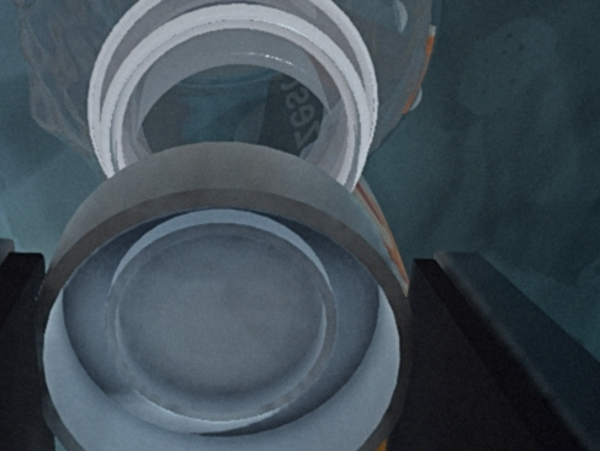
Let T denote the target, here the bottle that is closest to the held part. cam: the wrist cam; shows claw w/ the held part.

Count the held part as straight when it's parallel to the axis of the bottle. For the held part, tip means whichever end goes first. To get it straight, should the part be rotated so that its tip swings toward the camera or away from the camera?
Toward the camera
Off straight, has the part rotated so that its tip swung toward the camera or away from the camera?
Away from the camera
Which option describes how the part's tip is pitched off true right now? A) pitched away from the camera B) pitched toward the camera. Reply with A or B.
A
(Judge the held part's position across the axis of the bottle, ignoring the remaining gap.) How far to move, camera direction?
3 mm toward the camera.
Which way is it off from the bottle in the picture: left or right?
Left
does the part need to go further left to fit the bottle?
no
